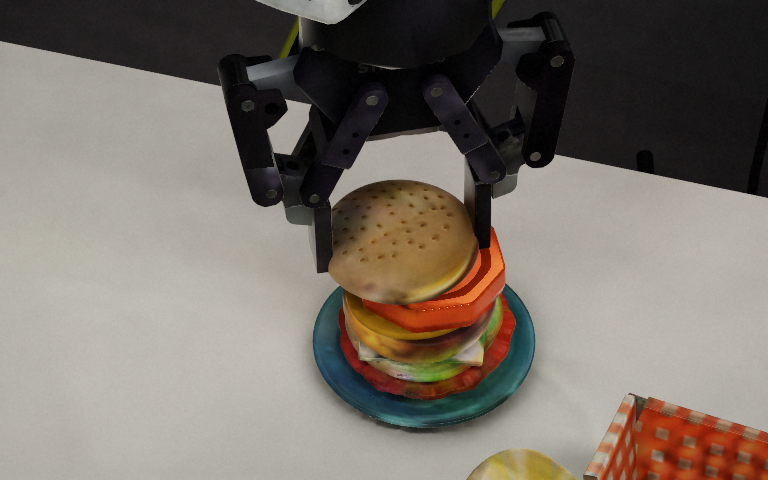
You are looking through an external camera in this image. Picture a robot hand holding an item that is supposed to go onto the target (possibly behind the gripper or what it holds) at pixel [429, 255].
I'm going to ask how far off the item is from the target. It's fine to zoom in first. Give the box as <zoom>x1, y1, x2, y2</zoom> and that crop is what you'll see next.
<zoom>180, 30, 570, 420</zoom>
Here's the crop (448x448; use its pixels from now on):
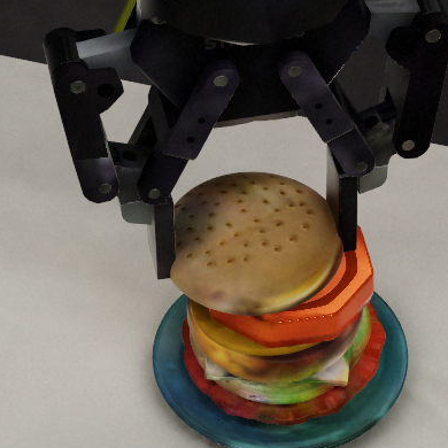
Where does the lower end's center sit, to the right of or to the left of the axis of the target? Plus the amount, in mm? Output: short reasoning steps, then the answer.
Lower end at [251, 253], target at [286, 258]
Gap along the axis ≈ 3.0 mm
Pushed straight on, it lands at [251, 259]
Its miss has a component of 35.2 px to the left
Scale that way ≈ 2.68 px/mm
Offset = 35.2 / 2.68 = 13.1 mm
Answer: 13.1 mm left
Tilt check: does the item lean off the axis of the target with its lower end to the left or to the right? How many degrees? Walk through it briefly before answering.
Lower end at [251, 253]
20 mm back along its center line: [250, 213]
If it were straight, that would be at [251, 216]
The difference has a component of 1.1 px to the left
At about 2.73 px/mm, that's 1.1 / 2.73 = 0.4 mm
Its back end leans asin(0.4 / 20) = 1° that way, so its lower end points to the right
Answer: 1° right
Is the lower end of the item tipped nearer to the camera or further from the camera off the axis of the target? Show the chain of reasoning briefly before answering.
Lower end at [251, 253]
20 mm back along its center line: [250, 213]
If it were straight, that would be at [251, 216]
The difference has a component of 2.6 px further from the camera
At about 1.94 px/mm, that's 2.6 / 1.94 = 1.3 mm
Its back end leans asin(1.3 / 20) = 4° that way, so its lower end points nearer to the camera
Answer: Nearer
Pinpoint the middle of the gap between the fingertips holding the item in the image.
[252, 257]
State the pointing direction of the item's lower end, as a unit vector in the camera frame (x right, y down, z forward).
[0.02, 0.74, 0.67]
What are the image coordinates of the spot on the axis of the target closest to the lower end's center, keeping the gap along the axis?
[286, 253]
